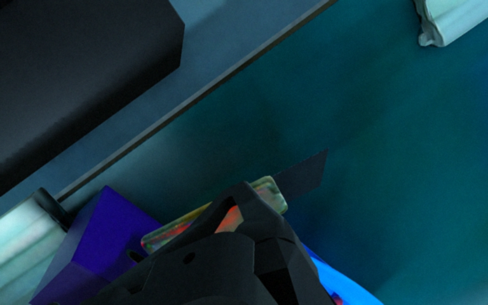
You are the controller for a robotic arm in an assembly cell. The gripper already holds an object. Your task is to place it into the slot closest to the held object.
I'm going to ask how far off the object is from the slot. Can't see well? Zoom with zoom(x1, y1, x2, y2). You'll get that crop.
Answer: zoom(50, 45, 310, 305)
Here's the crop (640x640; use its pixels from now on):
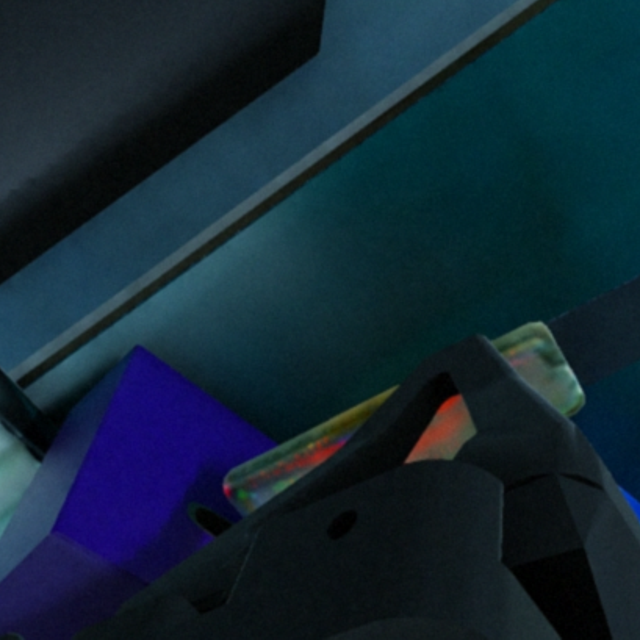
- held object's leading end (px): (251, 516)
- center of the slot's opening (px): (242, 541)
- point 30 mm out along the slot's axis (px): (338, 447)
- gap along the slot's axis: 0.51 cm
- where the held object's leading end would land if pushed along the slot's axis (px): (235, 531)
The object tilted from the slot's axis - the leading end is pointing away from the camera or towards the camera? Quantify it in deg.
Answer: away, 3°
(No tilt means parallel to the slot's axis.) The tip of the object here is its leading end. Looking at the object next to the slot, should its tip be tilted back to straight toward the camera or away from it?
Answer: Its tip should be tilted back toward the camera.
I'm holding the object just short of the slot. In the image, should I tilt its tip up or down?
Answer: Down
